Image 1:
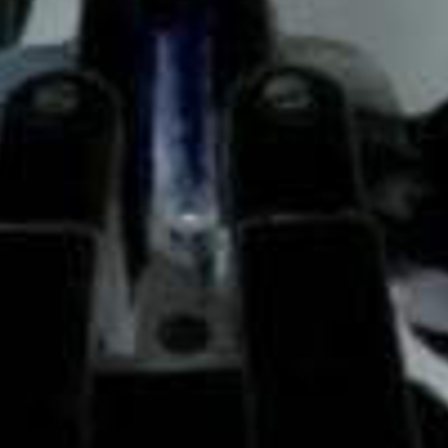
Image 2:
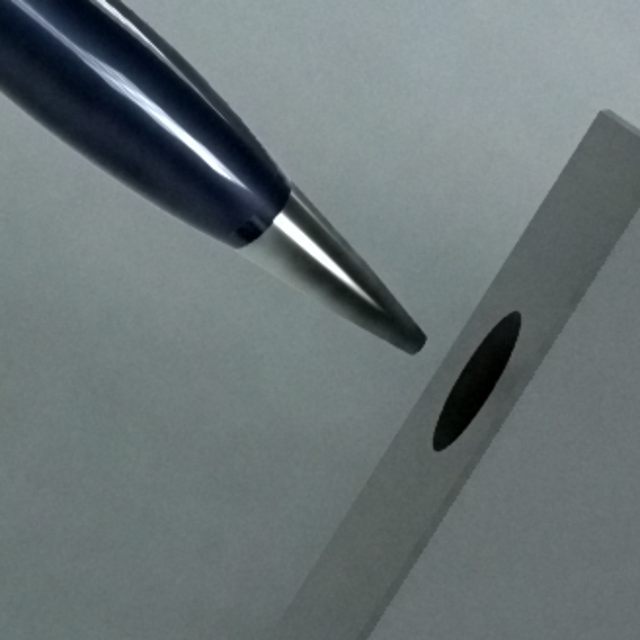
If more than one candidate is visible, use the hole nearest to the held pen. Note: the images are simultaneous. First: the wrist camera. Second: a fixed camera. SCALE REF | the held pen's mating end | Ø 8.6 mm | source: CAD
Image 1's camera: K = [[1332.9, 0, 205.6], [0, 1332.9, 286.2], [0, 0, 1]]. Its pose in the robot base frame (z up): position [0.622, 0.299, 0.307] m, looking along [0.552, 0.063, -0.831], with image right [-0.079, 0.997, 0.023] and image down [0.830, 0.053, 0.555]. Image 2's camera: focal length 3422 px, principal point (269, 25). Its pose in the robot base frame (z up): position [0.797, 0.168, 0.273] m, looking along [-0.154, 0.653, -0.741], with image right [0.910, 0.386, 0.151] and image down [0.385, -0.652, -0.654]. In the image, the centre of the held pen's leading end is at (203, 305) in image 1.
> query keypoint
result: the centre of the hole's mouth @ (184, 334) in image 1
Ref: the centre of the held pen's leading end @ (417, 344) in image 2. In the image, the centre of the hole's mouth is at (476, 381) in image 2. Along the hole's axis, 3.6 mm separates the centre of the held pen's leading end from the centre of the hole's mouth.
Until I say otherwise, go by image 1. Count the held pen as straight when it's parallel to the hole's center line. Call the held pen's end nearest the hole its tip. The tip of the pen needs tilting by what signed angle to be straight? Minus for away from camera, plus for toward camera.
+16°
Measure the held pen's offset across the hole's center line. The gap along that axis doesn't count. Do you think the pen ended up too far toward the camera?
No
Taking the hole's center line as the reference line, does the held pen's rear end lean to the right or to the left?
Left
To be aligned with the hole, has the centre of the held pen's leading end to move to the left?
Yes
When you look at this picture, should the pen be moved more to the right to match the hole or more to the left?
left
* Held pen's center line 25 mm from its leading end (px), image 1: (199, 256)
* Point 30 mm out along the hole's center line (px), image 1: (185, 239)
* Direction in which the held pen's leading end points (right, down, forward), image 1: [0.03, 0.38, 0.92]
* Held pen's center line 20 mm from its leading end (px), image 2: (217, 178)
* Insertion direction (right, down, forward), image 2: [0.85, 0.52, 0.12]
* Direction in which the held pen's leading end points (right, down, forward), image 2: [0.71, 0.61, 0.35]
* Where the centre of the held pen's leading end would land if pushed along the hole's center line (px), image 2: (460, 370)
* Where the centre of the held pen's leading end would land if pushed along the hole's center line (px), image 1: (202, 315)
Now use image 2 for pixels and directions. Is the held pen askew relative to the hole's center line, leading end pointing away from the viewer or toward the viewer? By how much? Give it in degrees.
15 degrees away
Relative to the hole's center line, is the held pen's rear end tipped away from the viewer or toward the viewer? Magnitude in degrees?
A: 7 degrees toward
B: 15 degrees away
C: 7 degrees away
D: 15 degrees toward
D
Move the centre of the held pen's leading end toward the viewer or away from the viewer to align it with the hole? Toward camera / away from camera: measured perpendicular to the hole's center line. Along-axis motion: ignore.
Toward
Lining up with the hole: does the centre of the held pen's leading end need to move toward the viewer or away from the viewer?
Toward
